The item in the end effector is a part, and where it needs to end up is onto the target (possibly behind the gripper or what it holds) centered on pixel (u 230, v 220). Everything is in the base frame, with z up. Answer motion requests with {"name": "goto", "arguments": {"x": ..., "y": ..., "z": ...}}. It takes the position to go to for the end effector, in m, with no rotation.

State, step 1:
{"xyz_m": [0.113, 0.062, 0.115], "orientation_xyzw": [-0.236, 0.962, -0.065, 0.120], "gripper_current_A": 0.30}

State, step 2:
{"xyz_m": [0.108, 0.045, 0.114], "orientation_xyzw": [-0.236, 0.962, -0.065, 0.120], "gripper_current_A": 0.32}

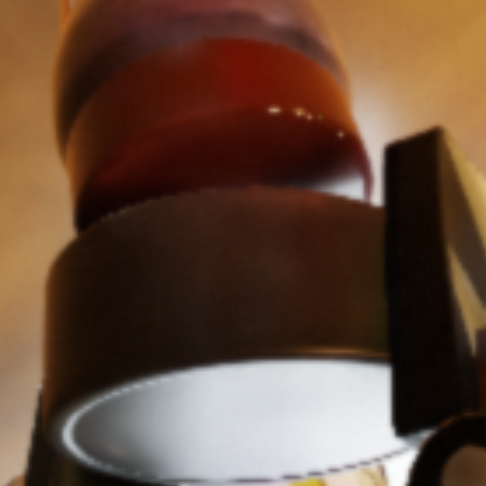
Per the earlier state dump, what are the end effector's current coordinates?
[0.108, 0.045, 0.114]
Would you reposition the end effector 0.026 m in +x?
{"name": "goto", "arguments": {"x": 0.134, "y": 0.045, "z": 0.114}}
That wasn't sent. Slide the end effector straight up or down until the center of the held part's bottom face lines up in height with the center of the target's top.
{"name": "goto", "arguments": {"x": 0.108, "y": 0.045, "z": 0.102}}
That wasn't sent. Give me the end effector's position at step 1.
[0.113, 0.062, 0.115]
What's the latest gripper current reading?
0.32 A
